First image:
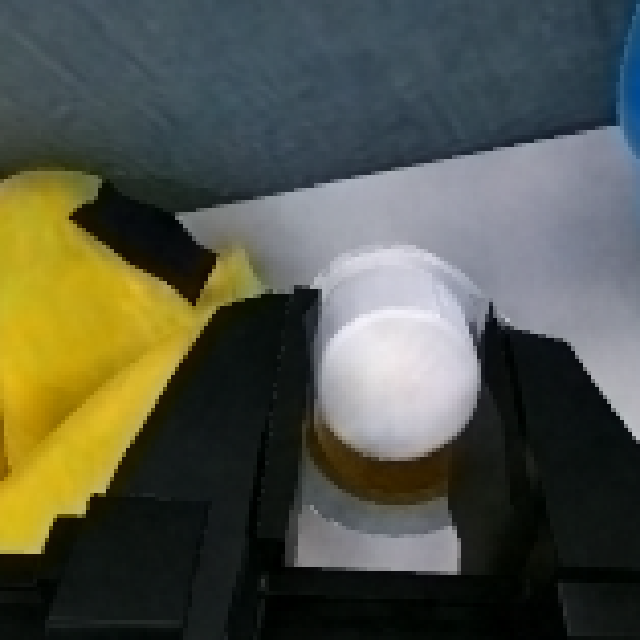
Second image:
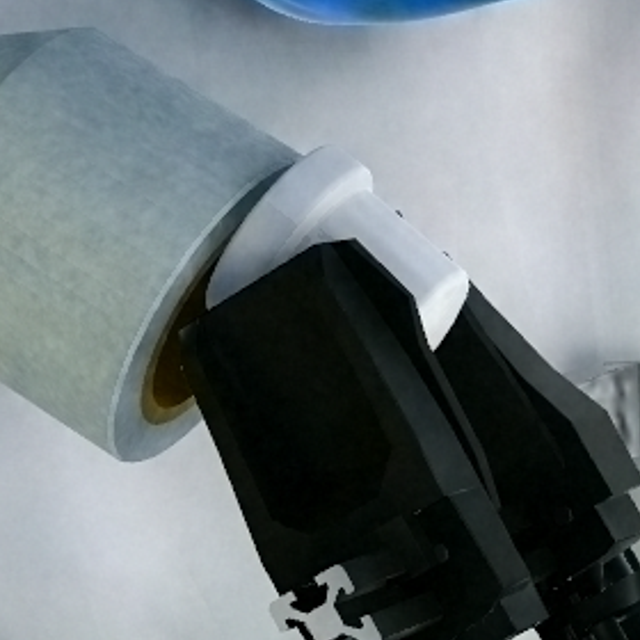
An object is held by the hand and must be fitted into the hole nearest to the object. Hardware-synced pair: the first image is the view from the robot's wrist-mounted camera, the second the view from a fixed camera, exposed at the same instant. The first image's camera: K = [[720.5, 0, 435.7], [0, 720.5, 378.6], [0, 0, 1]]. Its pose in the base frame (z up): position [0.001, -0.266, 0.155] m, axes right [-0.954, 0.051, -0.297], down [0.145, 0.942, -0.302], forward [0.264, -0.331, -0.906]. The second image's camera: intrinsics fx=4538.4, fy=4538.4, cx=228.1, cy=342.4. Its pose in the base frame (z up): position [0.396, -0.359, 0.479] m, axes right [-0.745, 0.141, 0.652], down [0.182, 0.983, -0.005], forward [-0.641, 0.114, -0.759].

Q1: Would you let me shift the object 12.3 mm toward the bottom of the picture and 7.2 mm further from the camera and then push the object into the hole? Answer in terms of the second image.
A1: No. Tilt the object's tail end 5° toward the top of the picture and 3° nearer to the camera, pivoting on its leading end. Then make that move, and push it straight in.
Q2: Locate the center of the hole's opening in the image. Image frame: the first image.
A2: (402,412)
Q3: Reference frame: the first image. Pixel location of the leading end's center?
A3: (387,327)
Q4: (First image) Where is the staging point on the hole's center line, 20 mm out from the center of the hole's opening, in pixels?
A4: (410,462)
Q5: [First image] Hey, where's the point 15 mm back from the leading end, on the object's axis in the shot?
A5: (394,363)
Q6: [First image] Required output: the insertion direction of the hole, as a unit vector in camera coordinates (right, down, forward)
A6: [-0.10, -0.28, 0.95]
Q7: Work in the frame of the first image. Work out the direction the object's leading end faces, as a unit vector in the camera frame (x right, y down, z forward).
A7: [-0.12, -0.38, 0.92]
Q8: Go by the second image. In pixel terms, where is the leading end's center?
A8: (270,227)
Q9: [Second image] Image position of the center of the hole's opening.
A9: (219,313)
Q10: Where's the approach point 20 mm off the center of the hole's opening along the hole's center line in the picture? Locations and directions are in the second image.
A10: (350,397)
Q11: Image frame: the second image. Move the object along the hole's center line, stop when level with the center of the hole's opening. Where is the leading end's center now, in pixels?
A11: (258,218)
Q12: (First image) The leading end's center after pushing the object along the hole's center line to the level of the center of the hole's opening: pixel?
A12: (387,324)
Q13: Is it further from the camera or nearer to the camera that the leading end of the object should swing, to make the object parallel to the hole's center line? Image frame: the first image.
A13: further
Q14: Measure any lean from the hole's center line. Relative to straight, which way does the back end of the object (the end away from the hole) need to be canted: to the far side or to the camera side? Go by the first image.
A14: Camera side
